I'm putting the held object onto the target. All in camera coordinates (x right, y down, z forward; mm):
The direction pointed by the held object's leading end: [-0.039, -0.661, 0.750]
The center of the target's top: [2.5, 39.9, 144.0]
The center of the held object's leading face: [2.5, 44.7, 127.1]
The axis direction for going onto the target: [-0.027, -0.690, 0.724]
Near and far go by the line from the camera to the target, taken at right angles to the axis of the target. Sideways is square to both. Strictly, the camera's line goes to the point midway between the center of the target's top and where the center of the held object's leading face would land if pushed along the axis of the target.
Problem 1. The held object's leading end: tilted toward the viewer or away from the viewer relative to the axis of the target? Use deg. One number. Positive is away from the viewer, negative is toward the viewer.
+2
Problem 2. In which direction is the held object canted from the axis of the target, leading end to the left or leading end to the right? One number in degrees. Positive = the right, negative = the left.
-1
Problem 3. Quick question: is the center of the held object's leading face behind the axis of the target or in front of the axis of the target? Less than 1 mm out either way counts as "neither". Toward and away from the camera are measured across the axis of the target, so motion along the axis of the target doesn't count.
In front
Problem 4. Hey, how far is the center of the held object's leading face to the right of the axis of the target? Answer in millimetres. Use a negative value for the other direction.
-0.2
